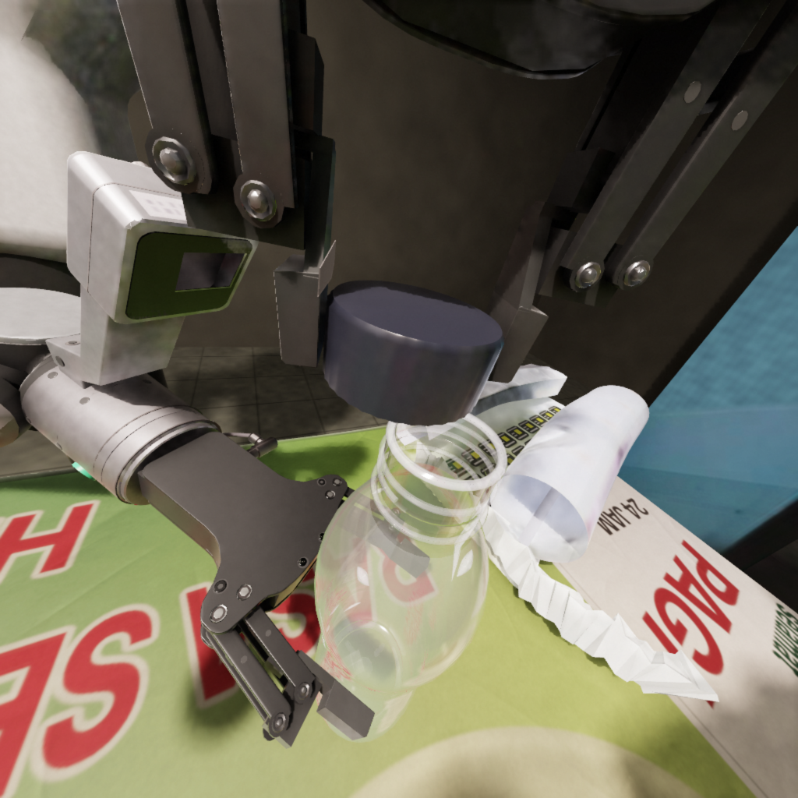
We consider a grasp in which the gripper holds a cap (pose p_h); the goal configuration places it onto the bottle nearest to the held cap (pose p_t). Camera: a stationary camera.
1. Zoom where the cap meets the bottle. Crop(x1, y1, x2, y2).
crop(210, 230, 580, 600)
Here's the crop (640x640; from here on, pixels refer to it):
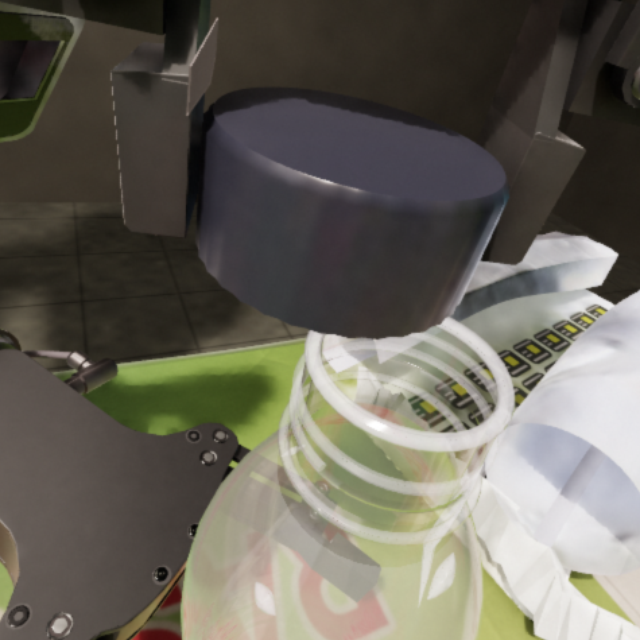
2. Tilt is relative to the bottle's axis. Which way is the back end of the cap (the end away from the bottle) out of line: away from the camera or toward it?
Toward it
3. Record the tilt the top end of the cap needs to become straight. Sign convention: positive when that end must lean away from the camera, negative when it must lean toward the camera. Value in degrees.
2°
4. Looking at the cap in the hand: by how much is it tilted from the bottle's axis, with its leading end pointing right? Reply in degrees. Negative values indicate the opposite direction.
-2
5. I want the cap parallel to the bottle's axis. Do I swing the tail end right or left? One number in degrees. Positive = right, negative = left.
-2
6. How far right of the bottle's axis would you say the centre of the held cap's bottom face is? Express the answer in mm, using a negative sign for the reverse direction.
-16.2
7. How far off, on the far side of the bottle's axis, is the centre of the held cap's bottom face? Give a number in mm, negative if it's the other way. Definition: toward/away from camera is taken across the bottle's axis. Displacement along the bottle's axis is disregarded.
2.8
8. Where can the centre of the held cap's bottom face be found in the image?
(333, 249)
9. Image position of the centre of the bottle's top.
(411, 356)
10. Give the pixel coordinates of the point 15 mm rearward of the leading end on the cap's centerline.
(357, 153)
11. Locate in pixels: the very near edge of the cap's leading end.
(293, 326)
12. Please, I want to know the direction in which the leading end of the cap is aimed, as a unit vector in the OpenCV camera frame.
[-0.21, 0.80, 0.57]
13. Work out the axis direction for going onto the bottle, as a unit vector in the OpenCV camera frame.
[-0.19, 0.83, 0.53]
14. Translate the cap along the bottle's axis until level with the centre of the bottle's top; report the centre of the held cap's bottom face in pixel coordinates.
(318, 317)
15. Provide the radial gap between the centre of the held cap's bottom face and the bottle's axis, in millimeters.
16.5 mm
